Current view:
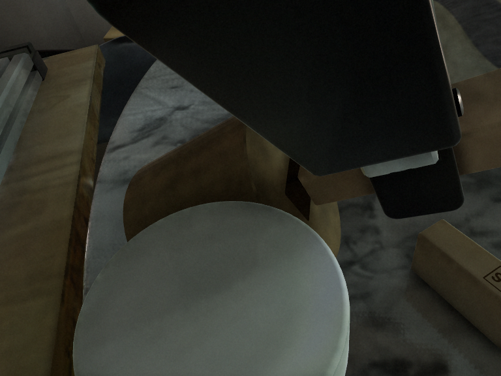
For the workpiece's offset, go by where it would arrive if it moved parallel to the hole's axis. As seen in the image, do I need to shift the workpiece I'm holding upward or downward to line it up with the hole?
downward
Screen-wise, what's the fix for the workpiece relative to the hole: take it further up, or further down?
Take it further down on the screen.
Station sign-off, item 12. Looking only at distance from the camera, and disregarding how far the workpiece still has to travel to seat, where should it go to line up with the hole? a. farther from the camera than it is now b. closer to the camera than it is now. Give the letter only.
b
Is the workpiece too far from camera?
Yes
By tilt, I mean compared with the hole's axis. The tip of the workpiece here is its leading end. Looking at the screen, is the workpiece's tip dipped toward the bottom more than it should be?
No
